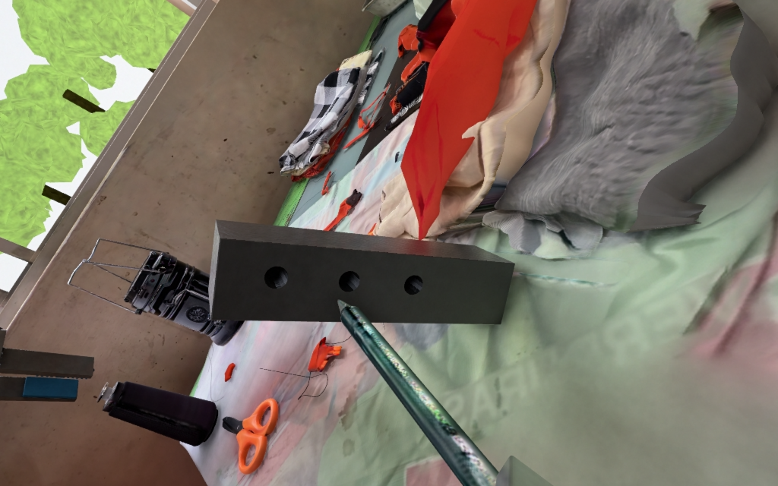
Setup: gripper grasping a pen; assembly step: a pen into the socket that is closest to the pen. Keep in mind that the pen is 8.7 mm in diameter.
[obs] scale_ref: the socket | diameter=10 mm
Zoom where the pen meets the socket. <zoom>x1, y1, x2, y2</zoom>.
<zoom>270, 250, 370, 350</zoom>
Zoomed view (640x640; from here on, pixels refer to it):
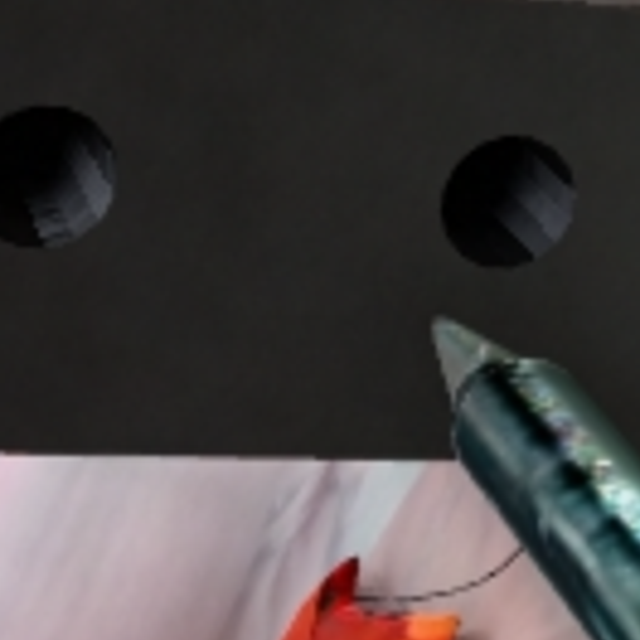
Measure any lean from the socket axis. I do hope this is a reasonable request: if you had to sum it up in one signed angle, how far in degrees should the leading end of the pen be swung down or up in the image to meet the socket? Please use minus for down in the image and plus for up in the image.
-6°
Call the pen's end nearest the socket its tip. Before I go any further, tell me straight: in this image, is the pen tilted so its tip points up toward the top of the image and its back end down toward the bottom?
Yes
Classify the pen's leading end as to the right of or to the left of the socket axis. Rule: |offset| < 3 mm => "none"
Left
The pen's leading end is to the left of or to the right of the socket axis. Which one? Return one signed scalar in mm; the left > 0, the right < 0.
9.5
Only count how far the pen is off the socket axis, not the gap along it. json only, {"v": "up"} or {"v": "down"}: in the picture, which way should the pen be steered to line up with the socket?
{"v": "up"}
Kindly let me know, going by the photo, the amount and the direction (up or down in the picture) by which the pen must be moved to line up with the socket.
Up, 2.3 mm
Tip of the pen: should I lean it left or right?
Right.
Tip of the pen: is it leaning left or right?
Left.
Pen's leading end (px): (436, 319)
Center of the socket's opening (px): (508, 202)
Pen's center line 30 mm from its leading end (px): (613, 542)
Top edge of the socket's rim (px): (506, 135)
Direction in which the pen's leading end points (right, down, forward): [-0.44, -0.33, 0.84]
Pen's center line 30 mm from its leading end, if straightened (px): (582, 501)
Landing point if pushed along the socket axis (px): (381, 250)
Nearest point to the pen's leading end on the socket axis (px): (570, 267)
